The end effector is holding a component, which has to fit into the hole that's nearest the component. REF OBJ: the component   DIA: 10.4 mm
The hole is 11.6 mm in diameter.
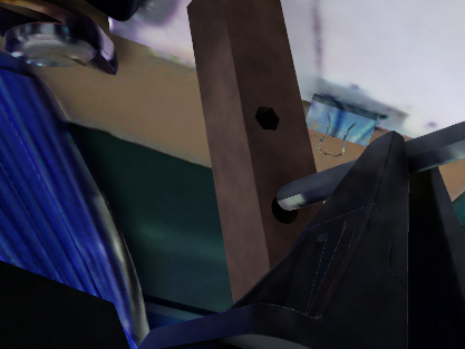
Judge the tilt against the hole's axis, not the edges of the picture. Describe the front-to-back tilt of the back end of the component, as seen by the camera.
Leaning toward the camera

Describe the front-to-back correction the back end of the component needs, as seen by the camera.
Leaning away from the camera

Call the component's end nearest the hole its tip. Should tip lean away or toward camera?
toward

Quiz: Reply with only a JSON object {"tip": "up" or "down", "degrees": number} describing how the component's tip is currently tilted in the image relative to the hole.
{"tip": "up", "degrees": 5.5}

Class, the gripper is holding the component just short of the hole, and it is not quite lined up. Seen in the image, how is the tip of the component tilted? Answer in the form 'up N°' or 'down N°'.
up 5.5°

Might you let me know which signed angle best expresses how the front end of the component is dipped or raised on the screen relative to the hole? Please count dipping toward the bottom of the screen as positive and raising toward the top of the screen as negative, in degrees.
-5.5°

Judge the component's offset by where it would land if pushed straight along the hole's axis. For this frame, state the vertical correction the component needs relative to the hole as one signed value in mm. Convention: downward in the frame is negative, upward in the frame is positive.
-3.3 mm

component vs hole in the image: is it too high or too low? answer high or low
high

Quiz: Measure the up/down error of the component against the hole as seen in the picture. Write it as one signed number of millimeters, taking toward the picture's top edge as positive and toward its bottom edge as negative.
+3.3 mm

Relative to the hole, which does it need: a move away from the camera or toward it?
toward
